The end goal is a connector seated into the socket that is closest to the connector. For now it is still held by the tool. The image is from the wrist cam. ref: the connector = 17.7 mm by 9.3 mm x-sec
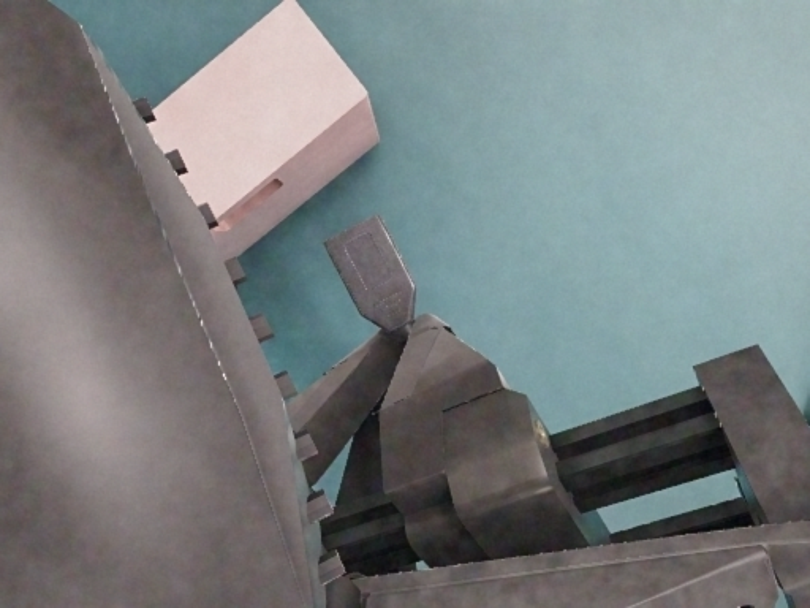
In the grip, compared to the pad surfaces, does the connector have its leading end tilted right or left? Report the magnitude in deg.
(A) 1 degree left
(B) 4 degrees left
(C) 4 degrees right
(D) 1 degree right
B
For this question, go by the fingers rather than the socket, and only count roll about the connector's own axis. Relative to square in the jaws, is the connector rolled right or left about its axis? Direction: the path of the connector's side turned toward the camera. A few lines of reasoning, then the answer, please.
Across its leading end, its midline runs from [323, 242] to [379, 213]
Square in the fingers, that would run from [325, 242] to [377, 213]
So it's rolled about 15° right
So: Right
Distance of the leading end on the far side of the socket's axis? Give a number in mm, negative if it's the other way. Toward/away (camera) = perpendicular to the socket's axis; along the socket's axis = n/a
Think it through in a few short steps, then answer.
Leading end at [351, 227], socket at [249, 205]
Gap along the axis ≈ 22.5 mm
Pushed straight in, it lands at [300, 164]
Its miss has a component of 1.6 px toward the camera
Scale that way ≈ 0.79 px/mm
Offset = 1.6 / 0.79 = 2.0 mm
So: -2.0
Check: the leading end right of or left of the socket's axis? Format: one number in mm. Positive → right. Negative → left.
18.2
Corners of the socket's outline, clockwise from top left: [211, 229], [275, 177], [285, 183], [225, 232]
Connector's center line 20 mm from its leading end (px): [384, 291]
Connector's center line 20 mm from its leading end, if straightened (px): [396, 284]
